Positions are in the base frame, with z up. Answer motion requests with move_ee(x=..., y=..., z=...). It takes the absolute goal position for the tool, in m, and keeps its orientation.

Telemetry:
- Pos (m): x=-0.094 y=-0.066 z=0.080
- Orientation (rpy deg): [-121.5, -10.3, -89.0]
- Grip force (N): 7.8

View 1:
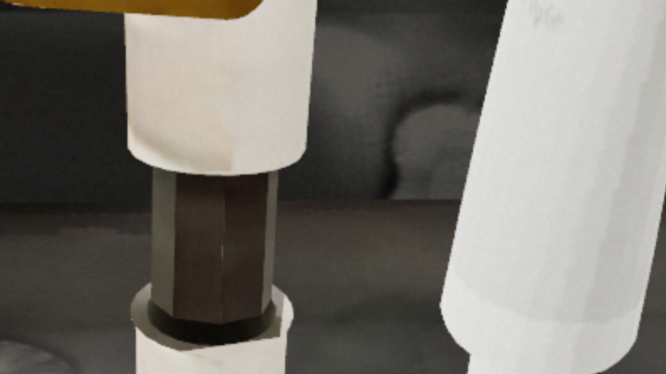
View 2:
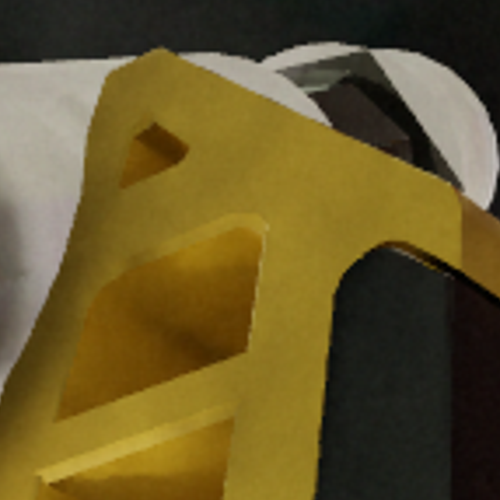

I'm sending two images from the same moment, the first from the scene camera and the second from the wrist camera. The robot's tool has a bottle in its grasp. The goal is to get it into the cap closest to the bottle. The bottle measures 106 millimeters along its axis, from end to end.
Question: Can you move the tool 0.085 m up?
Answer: move_ee(x=-0.094, y=-0.066, z=0.165)
